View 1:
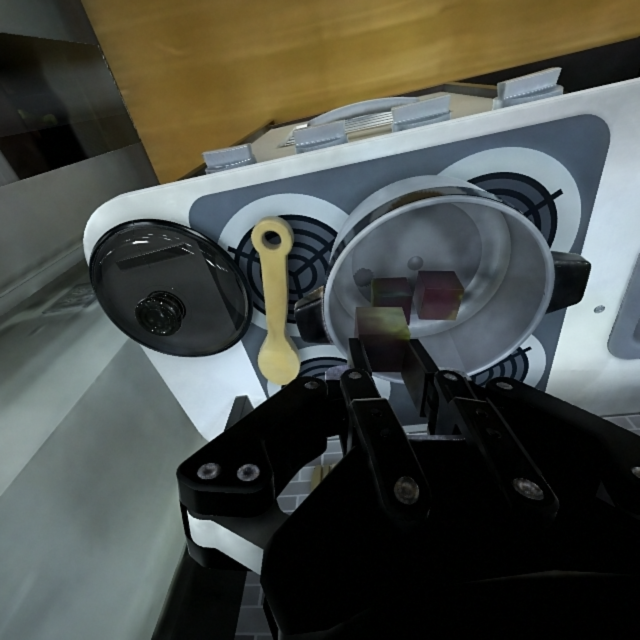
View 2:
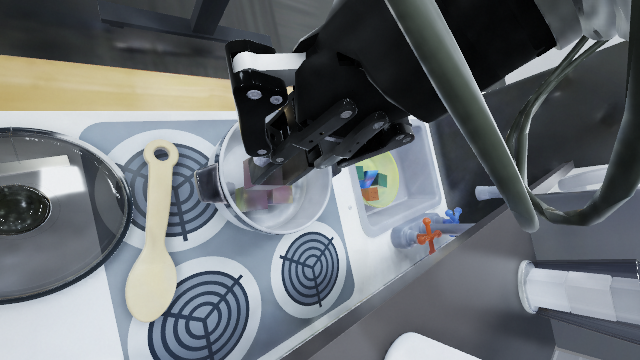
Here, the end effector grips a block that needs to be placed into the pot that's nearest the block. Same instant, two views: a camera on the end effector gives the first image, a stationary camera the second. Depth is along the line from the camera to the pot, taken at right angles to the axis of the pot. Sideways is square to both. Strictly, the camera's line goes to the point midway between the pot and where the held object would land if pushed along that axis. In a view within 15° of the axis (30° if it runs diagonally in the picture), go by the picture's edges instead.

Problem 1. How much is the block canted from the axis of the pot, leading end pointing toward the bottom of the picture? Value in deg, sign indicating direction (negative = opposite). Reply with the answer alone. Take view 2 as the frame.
1

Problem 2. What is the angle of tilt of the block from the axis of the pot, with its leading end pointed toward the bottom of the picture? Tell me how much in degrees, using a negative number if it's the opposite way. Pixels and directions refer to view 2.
1

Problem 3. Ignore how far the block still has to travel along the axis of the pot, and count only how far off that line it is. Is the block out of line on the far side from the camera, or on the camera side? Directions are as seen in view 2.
On the camera side, 32 mm.
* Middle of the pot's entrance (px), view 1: (433, 309)
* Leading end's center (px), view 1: (376, 325)
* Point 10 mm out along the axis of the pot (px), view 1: (437, 319)
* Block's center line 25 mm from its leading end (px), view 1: (382, 354)
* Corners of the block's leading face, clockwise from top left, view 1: (355, 306), (401, 306), (396, 343), (353, 342)
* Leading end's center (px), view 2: (257, 175)
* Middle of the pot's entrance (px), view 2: (284, 170)
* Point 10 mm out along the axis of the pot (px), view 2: (289, 168)
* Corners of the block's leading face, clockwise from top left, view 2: (242, 160), (269, 162), (270, 189), (244, 189)
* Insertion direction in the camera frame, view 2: [-0.61, 0.14, 0.78]
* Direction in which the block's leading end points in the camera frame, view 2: [-0.62, 0.17, 0.77]
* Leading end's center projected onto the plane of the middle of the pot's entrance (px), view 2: (254, 176)
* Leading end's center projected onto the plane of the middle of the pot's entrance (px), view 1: (376, 319)
